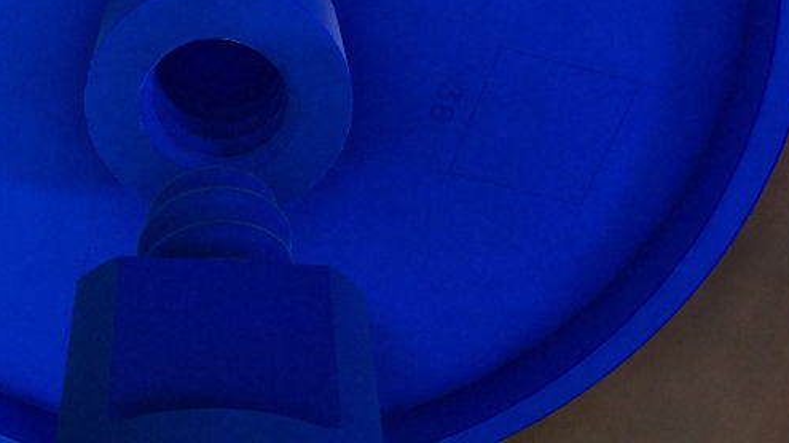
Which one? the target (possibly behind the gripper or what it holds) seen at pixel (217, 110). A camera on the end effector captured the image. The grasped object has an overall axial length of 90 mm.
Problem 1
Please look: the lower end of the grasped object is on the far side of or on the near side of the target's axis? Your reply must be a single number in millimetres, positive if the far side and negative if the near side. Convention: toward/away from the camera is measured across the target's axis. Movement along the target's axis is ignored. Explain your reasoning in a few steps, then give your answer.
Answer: Leading end at (216, 203), target at (217, 110)
Gap along the axis ≈ 21.5 mm
Pushed straight in, it lands at (217, 135)
Its miss has a component of 24.7 px to the far side
Scale that way ≈ 5.46 px/mm
Offset = 24.7 / 5.46 = 4.5 mm
=> 4.5
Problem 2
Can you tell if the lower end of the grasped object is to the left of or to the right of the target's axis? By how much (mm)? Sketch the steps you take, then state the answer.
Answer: Leading end at (216, 203), target at (217, 110)
Gap along the axis ≈ 21.5 mm
Pushed straight in, it lands at (217, 135)
Its miss has a component of 0.6 px right
Scale that way ≈ 6.14 px/mm
Offset = 0.6 / 6.14 = 0.1 mm
=> right, 0.1 mm
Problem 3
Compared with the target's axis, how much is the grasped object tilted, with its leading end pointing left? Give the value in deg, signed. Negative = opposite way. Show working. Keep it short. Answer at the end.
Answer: Leading end at (216, 203)
30 mm back along its center line: (215, 374)
If it were straight, that would be at (213, 330)
The difference has a component of 3.4 px right
At about 8.05 px/mm, that's 3.4 / 8.05 = 0.4 mm
Its rear end leans asin(0.4 / 30) = 1° that way, so its leading end points left
=> 1
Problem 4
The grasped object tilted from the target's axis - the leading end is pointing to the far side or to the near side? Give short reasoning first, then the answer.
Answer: If it were straight, the grasped object would be seen about 31° from end-on
It's seen about 46° from end-on
Its rear end leans 46 - 31 = 15° to the far side, so its leading end points to the near side
=> near side
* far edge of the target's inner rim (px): (215, 179)
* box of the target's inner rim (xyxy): [137, 36, 297, 179]
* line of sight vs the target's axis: 27°
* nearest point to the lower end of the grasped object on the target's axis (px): (216, 176)
